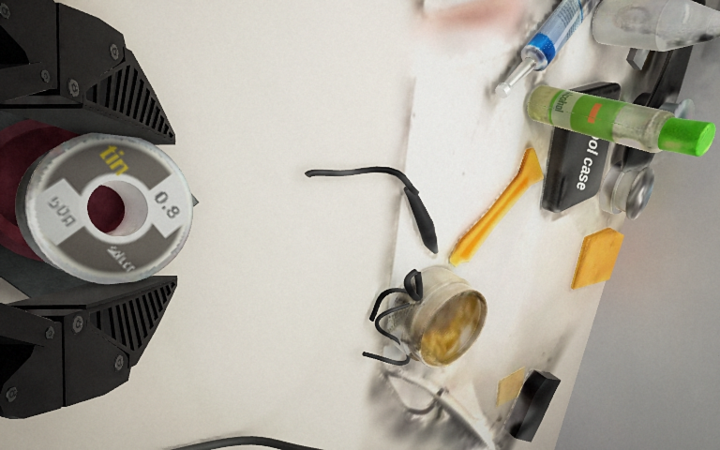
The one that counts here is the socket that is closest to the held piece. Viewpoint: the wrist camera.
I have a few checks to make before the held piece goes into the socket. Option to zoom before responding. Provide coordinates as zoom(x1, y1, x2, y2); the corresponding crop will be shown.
zoom(0, 80, 270, 350)
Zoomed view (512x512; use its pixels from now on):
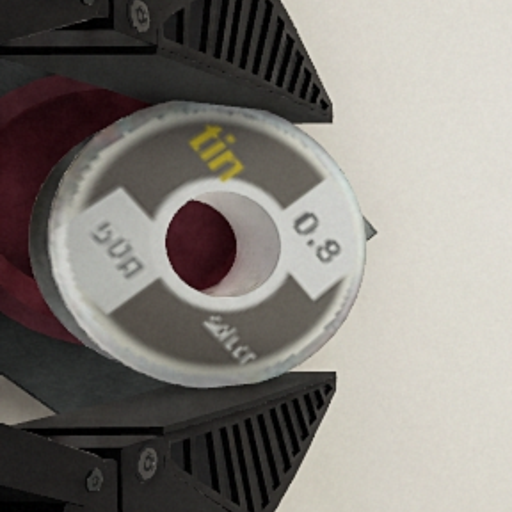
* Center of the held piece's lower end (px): (185, 245)
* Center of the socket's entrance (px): (127, 216)
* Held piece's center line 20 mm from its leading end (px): (211, 246)
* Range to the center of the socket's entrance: 24.0 cm
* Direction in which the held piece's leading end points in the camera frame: [-0.67, -0.04, 0.74]
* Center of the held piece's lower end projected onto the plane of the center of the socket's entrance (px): (177, 223)
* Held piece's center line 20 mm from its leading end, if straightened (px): (197, 278)
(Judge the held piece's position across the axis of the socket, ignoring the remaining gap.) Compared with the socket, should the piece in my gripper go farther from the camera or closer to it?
It should go closer to the camera.
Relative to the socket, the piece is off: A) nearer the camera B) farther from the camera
B
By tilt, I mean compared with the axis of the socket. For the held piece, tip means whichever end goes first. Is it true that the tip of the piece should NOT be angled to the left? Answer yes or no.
yes
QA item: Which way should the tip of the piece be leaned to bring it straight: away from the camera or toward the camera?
The tip should be leaned 17° toward the camera.
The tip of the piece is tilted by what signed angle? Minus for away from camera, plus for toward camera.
-17°
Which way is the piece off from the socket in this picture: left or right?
right
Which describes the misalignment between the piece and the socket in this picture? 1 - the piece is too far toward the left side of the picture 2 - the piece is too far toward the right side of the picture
2
